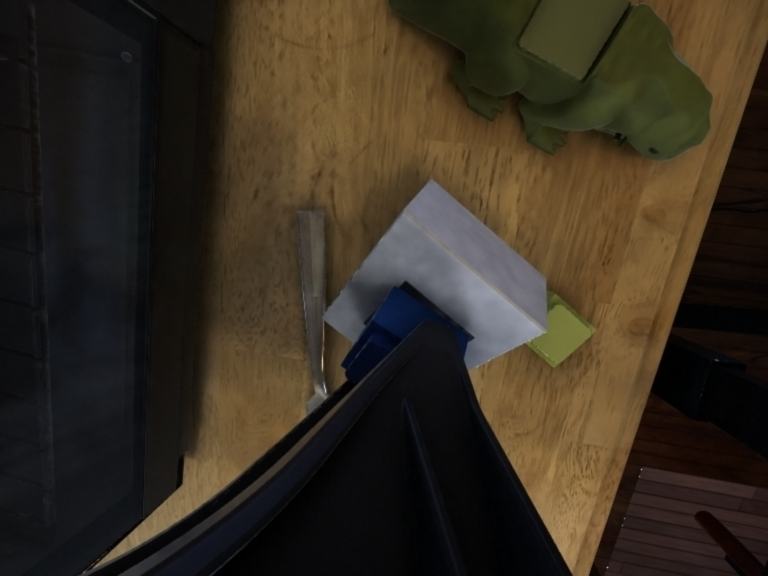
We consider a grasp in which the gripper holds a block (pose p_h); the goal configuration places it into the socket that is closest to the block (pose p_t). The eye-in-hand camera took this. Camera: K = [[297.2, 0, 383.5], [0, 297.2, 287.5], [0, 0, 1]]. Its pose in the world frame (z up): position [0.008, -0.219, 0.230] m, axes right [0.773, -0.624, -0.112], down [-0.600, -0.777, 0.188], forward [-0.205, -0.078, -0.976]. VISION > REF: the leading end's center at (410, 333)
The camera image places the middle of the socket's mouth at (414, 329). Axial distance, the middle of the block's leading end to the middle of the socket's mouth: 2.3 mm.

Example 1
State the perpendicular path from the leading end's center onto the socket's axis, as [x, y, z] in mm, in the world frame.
[0.4, -0.4, 0.2]
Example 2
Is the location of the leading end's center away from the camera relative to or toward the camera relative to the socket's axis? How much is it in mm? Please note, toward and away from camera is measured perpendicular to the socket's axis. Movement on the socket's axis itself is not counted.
0 mm
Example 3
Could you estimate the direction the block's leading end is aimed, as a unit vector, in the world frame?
[0.47, 0.14, -0.87]
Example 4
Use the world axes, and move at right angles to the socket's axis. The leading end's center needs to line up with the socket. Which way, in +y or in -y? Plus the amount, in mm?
0 mm
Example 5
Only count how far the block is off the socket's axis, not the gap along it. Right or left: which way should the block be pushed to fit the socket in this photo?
It should be pushed to the right.
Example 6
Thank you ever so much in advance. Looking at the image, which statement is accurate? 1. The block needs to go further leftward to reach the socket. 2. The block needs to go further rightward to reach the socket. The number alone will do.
2
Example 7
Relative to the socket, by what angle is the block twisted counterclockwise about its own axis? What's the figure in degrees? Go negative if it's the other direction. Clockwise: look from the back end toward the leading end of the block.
+7
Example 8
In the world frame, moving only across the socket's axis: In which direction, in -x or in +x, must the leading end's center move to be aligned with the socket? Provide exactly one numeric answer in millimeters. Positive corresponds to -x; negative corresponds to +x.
0
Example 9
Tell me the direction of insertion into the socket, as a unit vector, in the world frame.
[0.48, 0.14, -0.87]
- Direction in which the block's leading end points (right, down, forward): [0.37, -0.56, 0.74]
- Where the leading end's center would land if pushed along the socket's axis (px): (412, 329)
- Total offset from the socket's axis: 1 mm
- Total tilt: 1°
